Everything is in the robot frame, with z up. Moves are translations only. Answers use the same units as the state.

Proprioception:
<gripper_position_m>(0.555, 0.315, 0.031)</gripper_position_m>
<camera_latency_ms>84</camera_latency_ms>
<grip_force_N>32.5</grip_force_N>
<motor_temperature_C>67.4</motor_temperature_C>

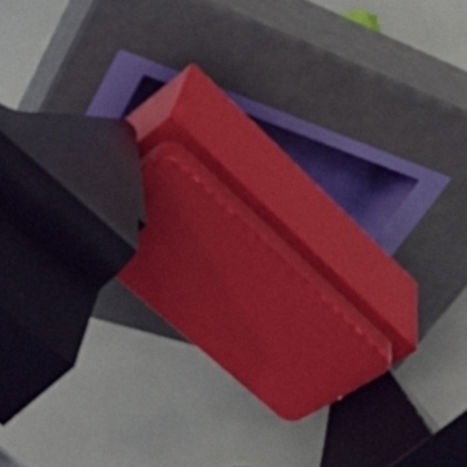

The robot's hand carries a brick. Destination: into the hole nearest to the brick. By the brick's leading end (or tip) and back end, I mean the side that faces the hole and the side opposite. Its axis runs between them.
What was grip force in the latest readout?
32.5 N
